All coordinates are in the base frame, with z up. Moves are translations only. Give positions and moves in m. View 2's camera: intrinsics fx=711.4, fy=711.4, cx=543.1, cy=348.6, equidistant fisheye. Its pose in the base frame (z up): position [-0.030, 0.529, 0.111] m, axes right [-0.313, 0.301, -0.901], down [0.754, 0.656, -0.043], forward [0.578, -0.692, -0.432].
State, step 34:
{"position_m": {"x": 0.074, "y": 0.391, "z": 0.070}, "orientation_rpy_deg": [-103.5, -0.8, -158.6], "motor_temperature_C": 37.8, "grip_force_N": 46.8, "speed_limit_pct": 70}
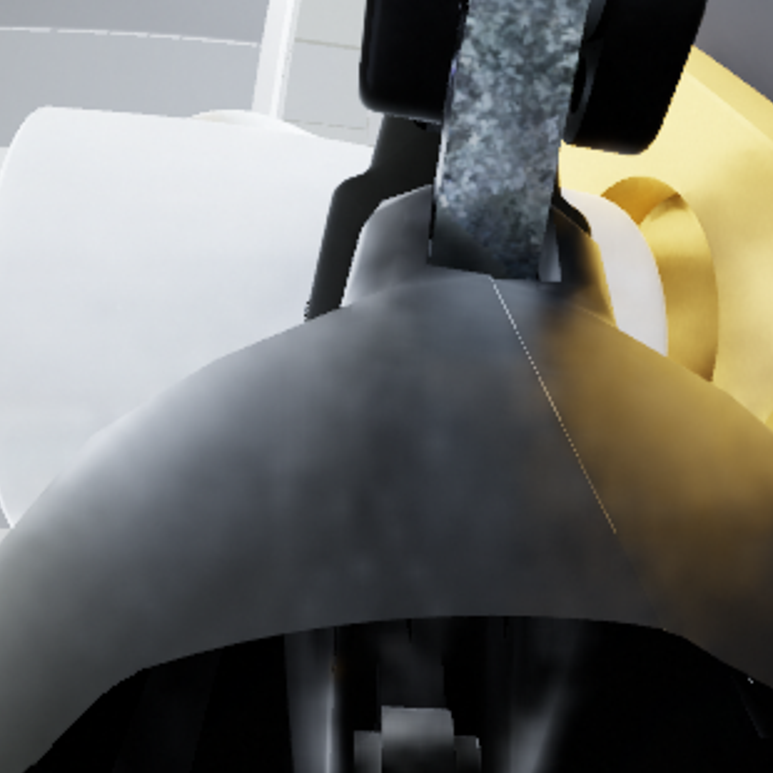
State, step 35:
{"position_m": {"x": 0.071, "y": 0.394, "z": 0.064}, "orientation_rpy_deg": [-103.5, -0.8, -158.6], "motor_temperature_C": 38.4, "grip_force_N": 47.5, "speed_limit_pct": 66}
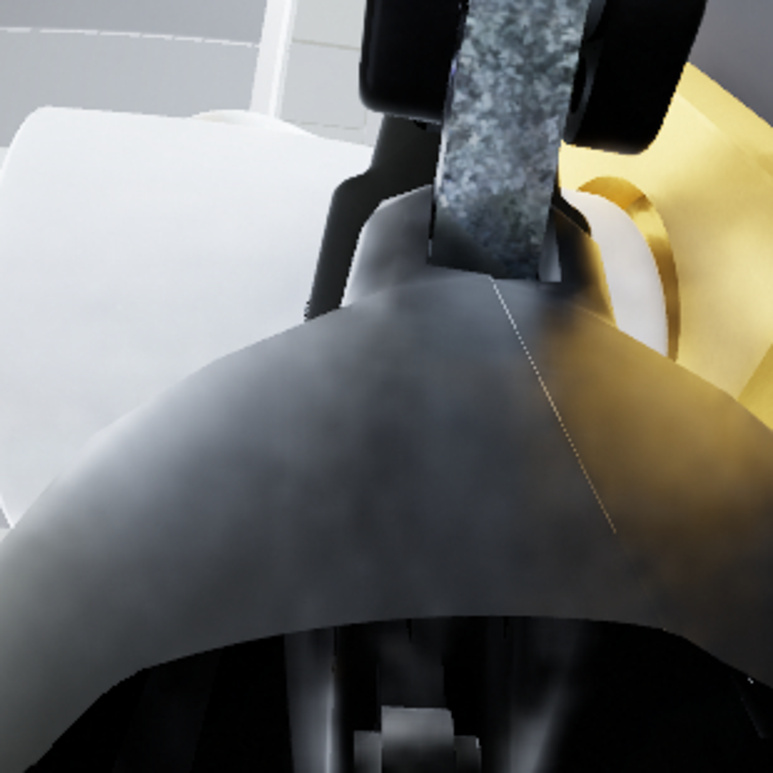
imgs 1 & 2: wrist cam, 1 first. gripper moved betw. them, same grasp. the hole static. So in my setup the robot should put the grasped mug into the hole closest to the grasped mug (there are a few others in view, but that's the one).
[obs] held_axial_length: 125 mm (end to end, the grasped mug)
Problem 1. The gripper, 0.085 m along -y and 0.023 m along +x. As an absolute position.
{"x": 0.094, "y": 0.309, "z": 0.064}
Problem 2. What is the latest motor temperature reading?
38.4 C
